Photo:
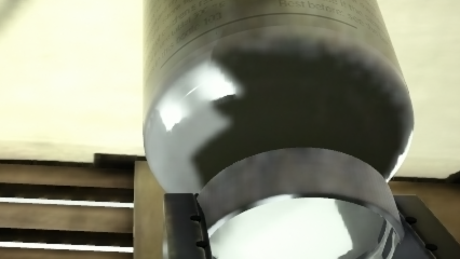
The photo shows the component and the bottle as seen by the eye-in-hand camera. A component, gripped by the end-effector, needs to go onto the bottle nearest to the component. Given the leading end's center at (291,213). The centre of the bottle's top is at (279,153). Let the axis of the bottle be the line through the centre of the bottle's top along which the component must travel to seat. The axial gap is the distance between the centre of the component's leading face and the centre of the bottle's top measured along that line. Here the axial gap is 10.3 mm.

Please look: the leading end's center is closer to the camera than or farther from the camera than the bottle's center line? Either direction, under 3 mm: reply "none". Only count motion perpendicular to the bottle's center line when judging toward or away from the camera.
farther

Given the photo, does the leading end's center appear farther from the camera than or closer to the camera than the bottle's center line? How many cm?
0.7 cm farther

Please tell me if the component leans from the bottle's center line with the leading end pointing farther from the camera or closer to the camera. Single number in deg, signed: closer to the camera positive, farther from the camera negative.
0

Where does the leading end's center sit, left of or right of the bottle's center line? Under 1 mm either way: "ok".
ok
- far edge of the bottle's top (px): (292,231)
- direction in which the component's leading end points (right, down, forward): [0.02, -0.66, 0.75]
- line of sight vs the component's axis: 52°
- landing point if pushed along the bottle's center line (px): (284,174)
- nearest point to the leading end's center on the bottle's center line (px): (285,192)
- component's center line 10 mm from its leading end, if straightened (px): (298,255)
